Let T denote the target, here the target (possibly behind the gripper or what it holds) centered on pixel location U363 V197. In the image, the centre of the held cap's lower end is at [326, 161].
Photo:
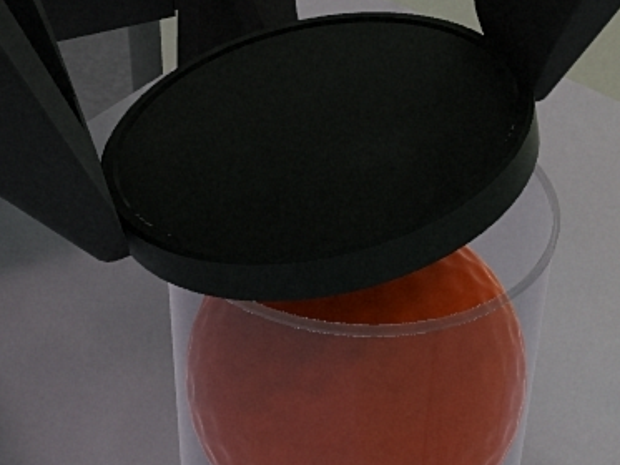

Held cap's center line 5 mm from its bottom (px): [316, 123]
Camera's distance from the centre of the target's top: 17.7 cm
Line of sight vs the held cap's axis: 57°
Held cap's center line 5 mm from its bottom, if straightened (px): [327, 123]
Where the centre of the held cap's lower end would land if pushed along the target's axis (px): [325, 221]
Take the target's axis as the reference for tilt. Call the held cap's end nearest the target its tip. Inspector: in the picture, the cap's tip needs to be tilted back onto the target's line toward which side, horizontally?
Left
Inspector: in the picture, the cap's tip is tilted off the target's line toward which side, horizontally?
Right
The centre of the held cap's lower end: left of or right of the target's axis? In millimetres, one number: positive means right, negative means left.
-4
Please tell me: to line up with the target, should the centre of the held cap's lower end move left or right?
Right
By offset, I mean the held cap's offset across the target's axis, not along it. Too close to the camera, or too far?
Too close.
